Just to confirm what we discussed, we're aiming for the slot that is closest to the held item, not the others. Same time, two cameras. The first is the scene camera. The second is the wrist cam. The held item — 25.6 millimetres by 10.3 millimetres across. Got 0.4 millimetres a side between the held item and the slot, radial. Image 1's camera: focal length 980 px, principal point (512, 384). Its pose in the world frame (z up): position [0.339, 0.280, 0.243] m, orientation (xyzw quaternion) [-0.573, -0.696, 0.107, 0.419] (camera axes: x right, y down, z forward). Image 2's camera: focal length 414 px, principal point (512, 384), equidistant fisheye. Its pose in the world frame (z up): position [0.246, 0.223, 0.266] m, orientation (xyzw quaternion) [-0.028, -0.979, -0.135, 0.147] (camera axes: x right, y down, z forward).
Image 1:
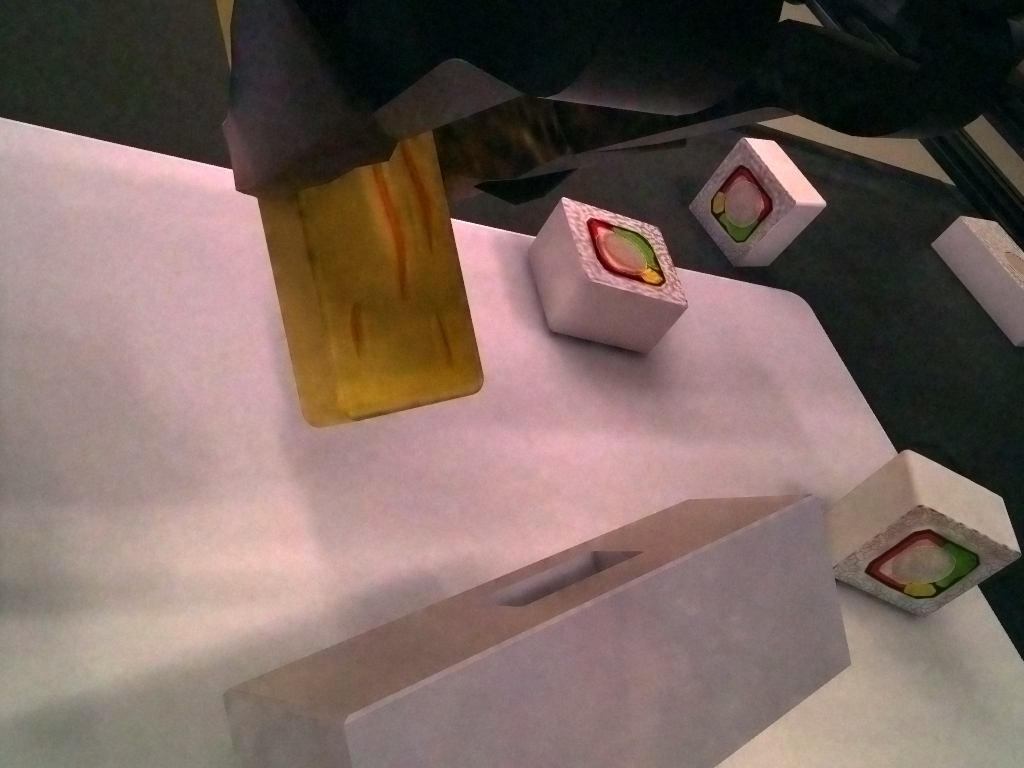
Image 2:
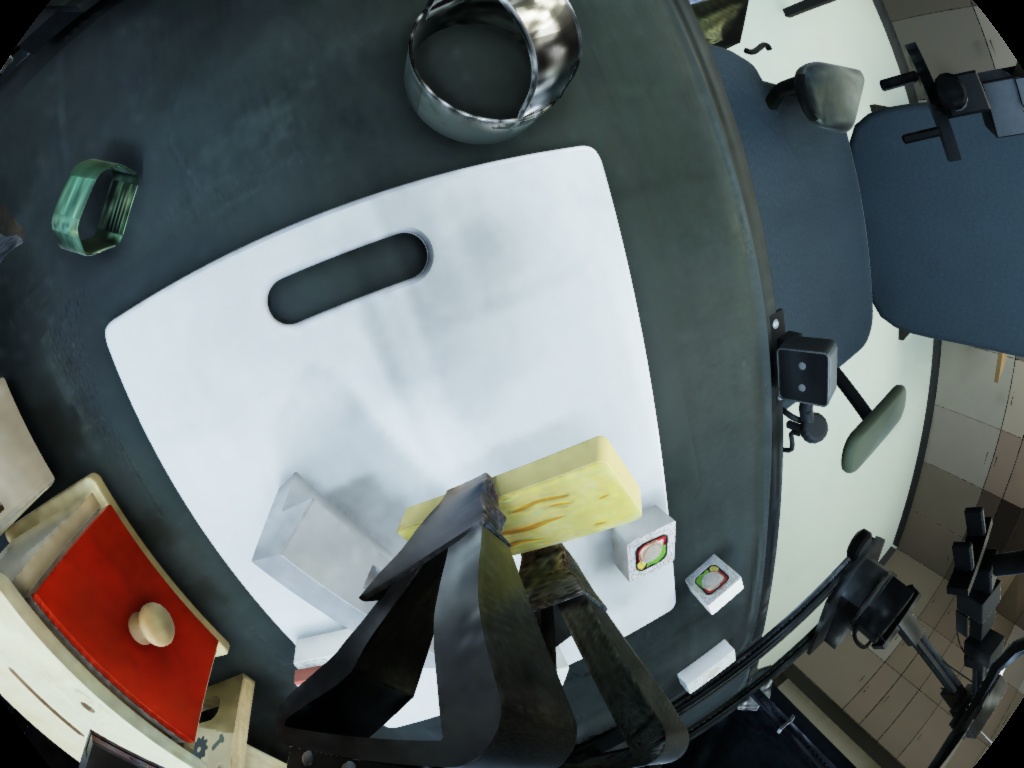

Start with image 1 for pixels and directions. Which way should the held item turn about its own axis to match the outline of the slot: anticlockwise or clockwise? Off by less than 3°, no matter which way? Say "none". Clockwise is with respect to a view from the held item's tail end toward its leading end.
none

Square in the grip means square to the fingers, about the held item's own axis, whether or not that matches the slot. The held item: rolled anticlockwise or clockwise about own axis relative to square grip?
clockwise

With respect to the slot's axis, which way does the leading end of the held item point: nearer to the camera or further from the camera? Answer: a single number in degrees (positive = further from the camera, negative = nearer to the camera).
-1

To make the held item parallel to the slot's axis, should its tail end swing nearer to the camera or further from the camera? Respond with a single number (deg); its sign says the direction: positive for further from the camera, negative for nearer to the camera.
-1

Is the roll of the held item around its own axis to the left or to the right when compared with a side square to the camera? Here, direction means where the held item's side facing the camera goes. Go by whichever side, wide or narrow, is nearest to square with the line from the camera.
right
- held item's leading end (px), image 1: (399, 411)
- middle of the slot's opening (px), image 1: (560, 576)
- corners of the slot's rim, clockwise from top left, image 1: (468, 603), (591, 551), (646, 551), (522, 607)
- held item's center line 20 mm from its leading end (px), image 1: (370, 274)
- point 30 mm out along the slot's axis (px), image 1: (519, 373)
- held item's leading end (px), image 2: (423, 540)
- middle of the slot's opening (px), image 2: (392, 593)
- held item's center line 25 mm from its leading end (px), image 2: (477, 525)
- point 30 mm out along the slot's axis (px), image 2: (444, 586)
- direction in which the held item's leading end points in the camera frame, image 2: [-0.81, 0.41, 0.43]
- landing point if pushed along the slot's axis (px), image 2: (376, 551)
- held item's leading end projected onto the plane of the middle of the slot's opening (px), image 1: (439, 602)
